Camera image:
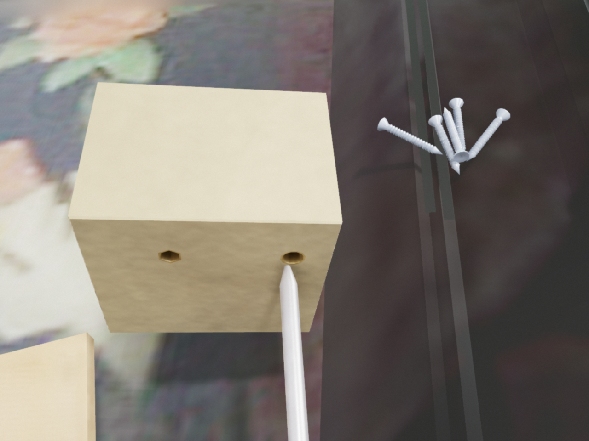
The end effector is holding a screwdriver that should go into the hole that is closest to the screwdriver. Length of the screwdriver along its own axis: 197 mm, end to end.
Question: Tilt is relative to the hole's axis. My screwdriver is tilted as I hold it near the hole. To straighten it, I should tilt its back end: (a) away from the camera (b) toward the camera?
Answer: b

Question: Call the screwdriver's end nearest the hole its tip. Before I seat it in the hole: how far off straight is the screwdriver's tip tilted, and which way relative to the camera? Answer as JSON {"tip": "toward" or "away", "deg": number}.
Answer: {"tip": "toward", "deg": 4}

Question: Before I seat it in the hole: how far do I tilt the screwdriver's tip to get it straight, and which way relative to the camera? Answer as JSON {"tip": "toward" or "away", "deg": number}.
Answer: {"tip": "away", "deg": 4}

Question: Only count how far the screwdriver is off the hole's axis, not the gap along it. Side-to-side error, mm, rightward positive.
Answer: -1.8 mm

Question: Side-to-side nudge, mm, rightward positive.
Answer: 1.8 mm

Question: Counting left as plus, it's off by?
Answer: 1.8 mm

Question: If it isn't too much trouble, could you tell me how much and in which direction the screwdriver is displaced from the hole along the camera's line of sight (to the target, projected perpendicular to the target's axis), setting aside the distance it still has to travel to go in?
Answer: 3.2 mm away from the camera

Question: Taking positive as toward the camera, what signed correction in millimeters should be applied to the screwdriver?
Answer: +3.2 mm

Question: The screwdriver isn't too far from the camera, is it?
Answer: Yes, it is.
